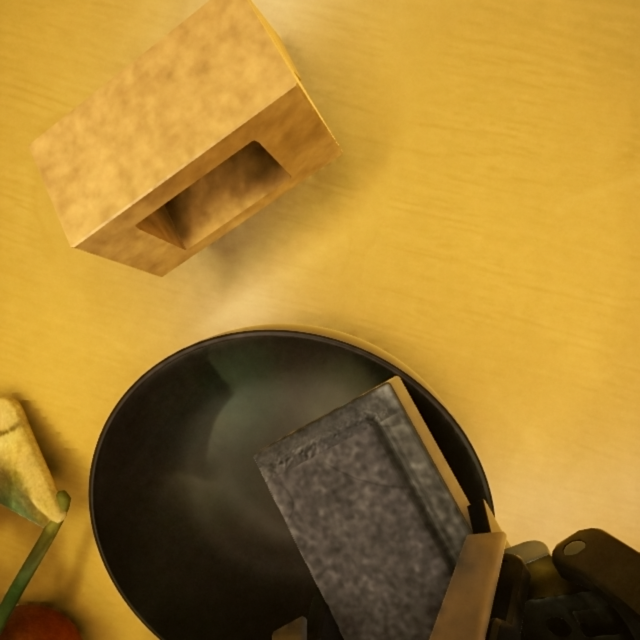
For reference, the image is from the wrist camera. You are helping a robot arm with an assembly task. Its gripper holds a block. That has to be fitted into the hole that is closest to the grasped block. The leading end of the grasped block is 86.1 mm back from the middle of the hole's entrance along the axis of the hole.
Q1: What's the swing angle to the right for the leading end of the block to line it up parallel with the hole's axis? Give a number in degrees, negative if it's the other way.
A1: 0

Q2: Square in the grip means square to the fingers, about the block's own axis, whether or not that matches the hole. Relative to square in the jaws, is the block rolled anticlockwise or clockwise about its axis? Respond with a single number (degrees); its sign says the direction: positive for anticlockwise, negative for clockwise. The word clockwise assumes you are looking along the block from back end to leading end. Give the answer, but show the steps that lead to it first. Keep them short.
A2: Across its leading end, its midline runs from (266, 446) to (393, 377)
Square in the fingers, that would run from (267, 445) to (393, 377)
So it's rolled about 1° clockwise
Answer: -1

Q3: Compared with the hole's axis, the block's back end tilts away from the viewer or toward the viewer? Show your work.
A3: Leading end at (328, 412)
50 mm back along its center line: (402, 552)
If it were straight, that would be at (403, 557)
The difference has a component of 3.3 px away from the viewer
At about 0.55 px/mm, that's 3.3 / 0.55 = 6.0 mm
Its back end leans asin(6.0 / 50) = 7° that way, so its leading end points toward the viewer
Answer: Away

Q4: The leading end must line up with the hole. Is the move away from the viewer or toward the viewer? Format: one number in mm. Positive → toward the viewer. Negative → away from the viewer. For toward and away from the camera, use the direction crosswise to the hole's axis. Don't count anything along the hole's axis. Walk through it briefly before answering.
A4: Leading end at (328, 412), hole at (216, 200)
Gap along the axis ≈ 86.1 mm
Pushed straight in, it lands at (222, 207)
Its miss has a component of 8.5 px away from the viewer
Scale that way ≈ 1.42 px/mm
Offset = 8.5 / 1.42 = 6.0 mm
Answer: 6.0

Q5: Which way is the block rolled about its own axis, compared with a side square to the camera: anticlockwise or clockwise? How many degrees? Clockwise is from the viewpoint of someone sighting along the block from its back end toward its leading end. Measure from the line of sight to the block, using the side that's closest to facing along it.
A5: 15 deg anticlockwise
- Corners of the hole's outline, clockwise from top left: (132, 226), (255, 138), (292, 177), (185, 250)
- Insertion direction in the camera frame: [-0.46, -0.85, 0.26]
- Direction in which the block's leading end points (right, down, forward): [-0.47, -0.87, 0.14]
